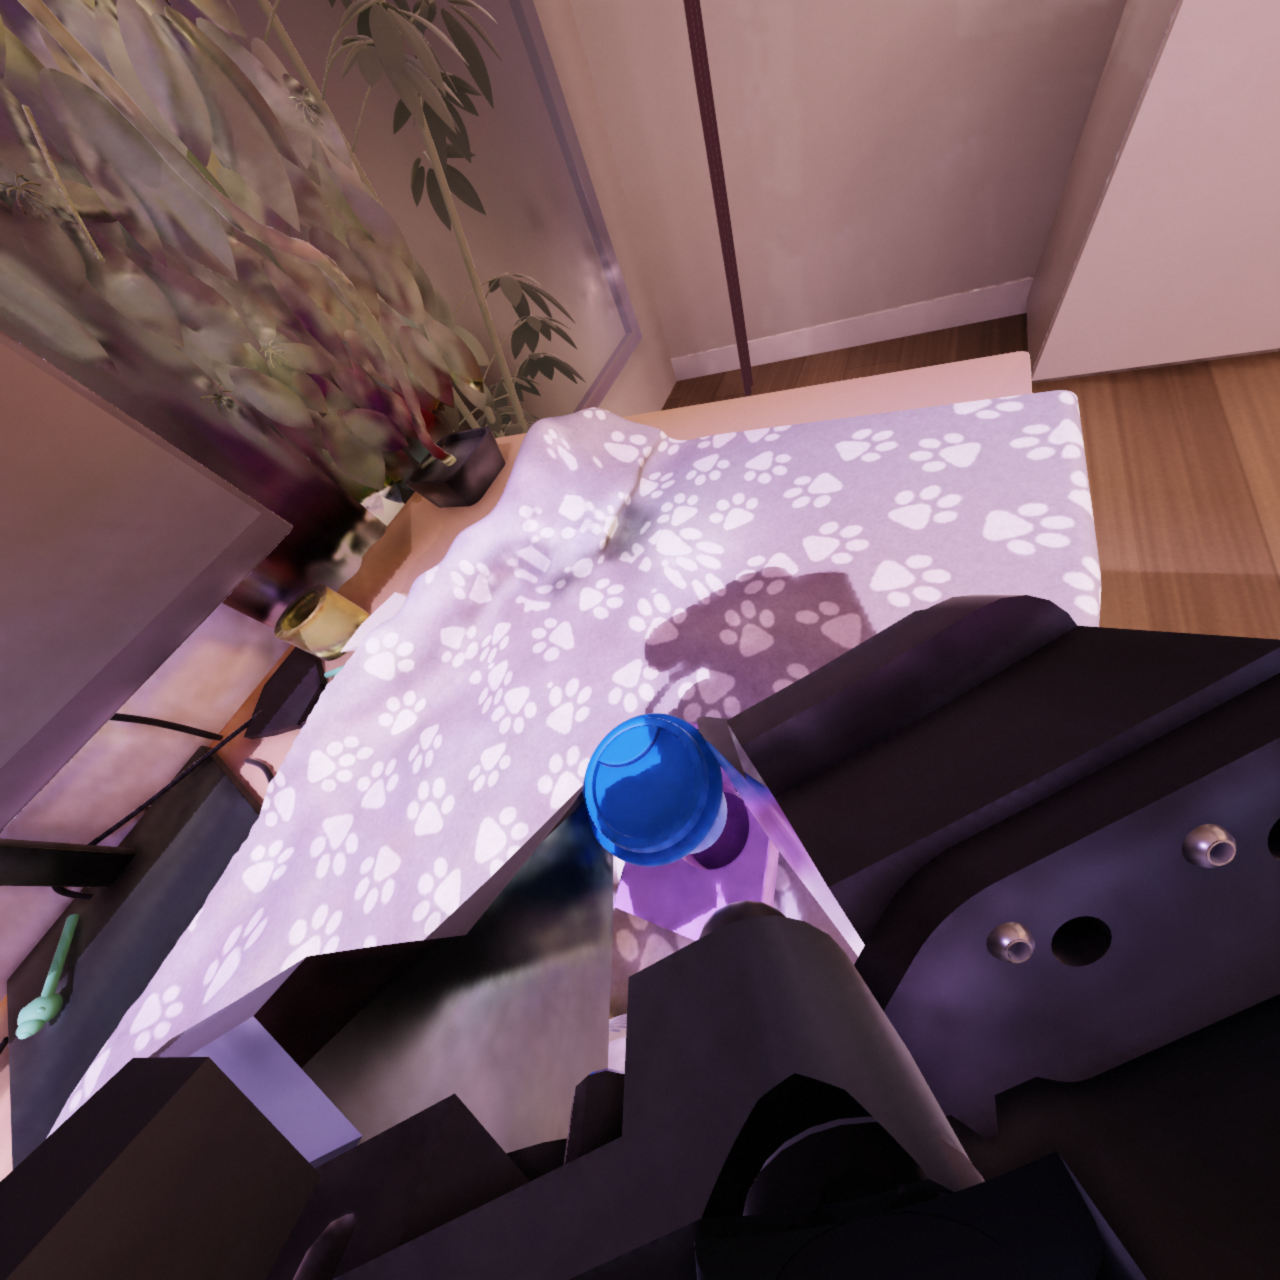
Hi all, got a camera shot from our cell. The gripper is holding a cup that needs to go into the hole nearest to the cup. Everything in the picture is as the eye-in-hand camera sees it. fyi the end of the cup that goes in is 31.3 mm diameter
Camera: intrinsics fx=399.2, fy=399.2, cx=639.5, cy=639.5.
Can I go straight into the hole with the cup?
Yes. It's lined up and straight, so slide it straight in.

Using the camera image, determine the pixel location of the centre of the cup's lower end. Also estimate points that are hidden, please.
(688, 809)

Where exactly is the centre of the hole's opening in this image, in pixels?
(705, 820)

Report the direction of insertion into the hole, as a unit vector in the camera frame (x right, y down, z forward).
[0.36, 0.51, 0.78]

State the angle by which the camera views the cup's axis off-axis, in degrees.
18 deg

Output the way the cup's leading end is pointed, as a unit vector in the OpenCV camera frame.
[0.36, 0.51, 0.78]

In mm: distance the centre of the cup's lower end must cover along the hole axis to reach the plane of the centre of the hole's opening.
25.0 mm

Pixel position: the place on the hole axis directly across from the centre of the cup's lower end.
(688, 809)

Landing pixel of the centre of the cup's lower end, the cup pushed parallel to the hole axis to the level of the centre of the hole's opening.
(705, 820)
